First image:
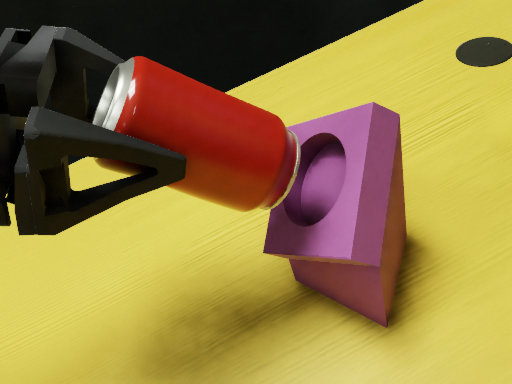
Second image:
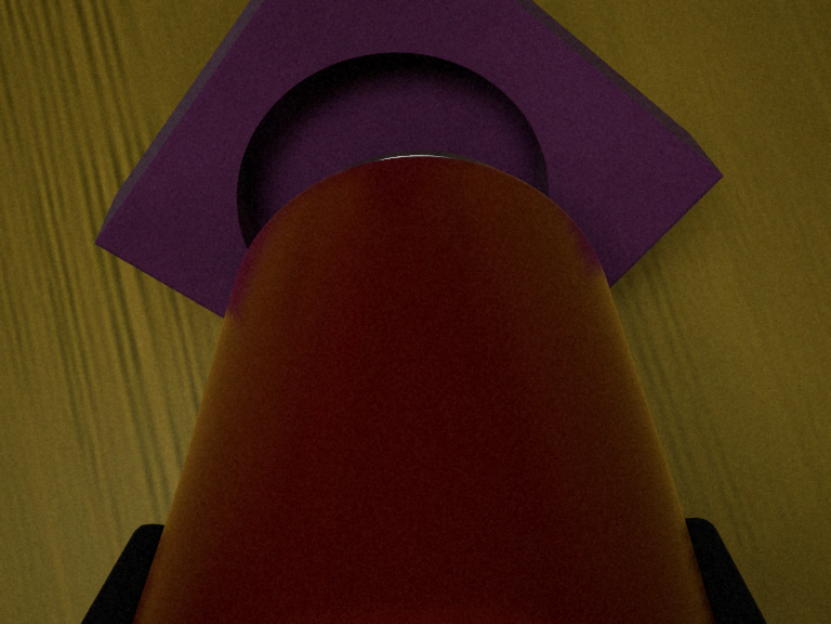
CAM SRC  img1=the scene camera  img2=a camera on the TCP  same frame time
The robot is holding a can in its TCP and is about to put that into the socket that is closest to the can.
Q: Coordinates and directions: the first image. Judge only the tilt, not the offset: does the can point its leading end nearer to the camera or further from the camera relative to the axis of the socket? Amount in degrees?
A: nearer, 4°
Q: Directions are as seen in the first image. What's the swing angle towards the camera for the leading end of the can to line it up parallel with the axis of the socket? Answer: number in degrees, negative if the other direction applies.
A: -4
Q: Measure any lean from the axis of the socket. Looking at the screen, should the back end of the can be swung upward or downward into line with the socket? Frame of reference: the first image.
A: downward
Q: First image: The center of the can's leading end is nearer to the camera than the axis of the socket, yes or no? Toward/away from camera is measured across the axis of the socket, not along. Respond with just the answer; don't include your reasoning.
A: yes
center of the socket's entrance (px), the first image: (312, 179)
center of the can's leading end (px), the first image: (276, 170)
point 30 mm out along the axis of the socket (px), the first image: (276, 167)
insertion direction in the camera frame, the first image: [0.83, 0.25, 0.51]
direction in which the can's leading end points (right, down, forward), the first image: [0.84, 0.29, 0.45]
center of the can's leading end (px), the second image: (419, 280)
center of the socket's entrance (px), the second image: (394, 206)
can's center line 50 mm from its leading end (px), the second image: (420, 460)
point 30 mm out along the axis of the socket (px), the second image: (402, 277)
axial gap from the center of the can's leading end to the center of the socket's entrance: 30.8 mm
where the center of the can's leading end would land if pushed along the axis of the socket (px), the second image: (408, 207)
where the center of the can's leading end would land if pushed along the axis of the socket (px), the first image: (313, 182)
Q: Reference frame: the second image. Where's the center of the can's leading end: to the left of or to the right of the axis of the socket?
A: right
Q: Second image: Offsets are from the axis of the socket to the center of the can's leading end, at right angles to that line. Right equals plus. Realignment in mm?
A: -3.0 mm
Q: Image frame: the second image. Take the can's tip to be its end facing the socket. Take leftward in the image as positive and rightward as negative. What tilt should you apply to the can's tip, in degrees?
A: 4°
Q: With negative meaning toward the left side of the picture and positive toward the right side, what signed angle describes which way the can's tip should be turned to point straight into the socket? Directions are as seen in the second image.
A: -4°
